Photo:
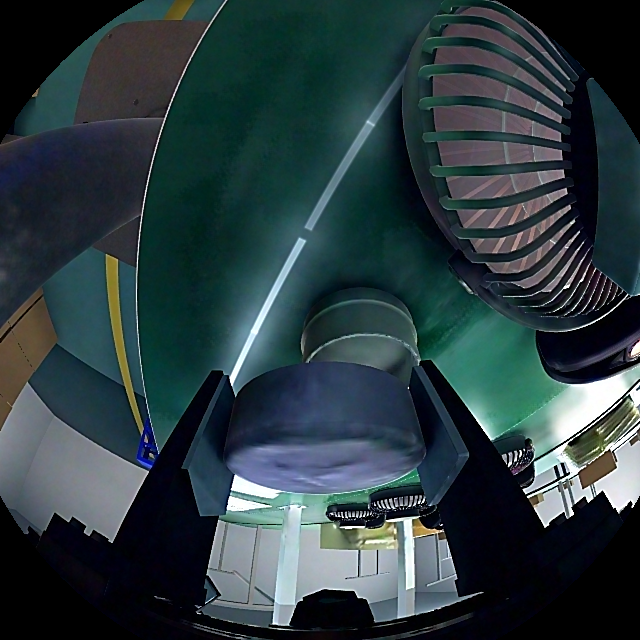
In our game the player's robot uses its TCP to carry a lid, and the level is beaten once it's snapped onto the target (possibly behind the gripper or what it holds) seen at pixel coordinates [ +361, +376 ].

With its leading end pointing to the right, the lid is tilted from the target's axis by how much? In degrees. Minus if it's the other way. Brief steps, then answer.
Leading end at (323, 420)
20 mm back along its center line: (325, 474)
If it were straight, that would be at (320, 475)
The difference has a component of 4.9 px to the right
At about 3.26 px/mm, that's 4.9 / 3.26 = 1.5 mm
Its rear end leans asin(1.5 / 20) = 4° that way, so its leading end points to the left
=> -4

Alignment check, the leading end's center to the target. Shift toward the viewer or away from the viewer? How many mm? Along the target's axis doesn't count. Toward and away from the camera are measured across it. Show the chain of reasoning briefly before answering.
Leading end at (323, 420), target at (361, 376)
Gap along the axis ≈ 32.6 mm
Pushed straight on, it lands at (326, 352)
Its miss has a component of 24.3 px toward the viewer
Scale that way ≈ 1.42 px/mm
Offset = 24.3 / 1.42 = 17.1 mm
=> 17.1 mm away

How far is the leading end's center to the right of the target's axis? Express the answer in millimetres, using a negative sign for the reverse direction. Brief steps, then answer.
Leading end at (323, 420), target at (361, 376)
Gap along the axis ≈ 32.6 mm
Pushed straight on, it lands at (326, 352)
Its miss has a component of 34.4 px to the left
Scale that way ≈ 2.21 px/mm
Offset = 34.4 / 2.21 = 15.6 mm
=> -15.6
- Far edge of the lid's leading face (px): (328, 452)
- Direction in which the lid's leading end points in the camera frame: [-0.02, -0.62, 0.78]
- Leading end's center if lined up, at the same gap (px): (365, 439)
